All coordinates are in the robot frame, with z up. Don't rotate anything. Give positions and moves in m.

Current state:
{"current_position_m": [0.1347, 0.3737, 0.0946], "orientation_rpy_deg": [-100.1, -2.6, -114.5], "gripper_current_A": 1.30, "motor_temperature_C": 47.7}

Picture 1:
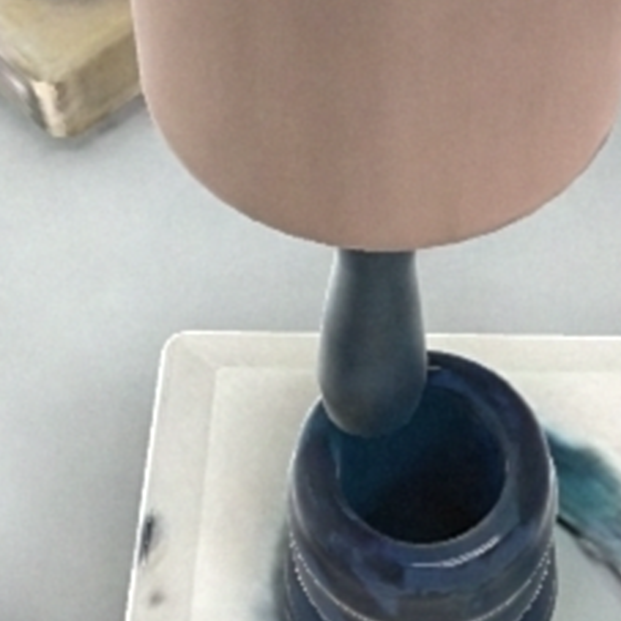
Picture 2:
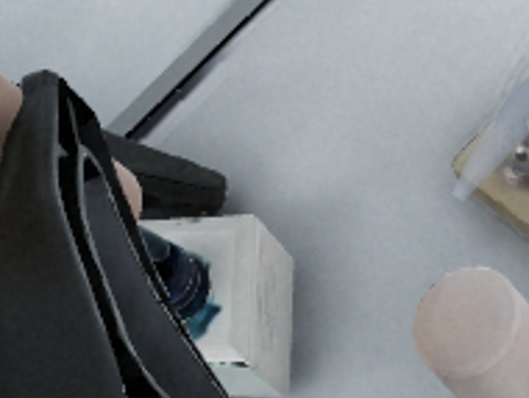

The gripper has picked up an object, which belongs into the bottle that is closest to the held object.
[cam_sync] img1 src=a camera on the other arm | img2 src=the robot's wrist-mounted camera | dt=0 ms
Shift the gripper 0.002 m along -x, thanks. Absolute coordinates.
[0.1327, 0.3737, 0.0946]
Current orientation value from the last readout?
[-100.1, -2.6, -114.5]
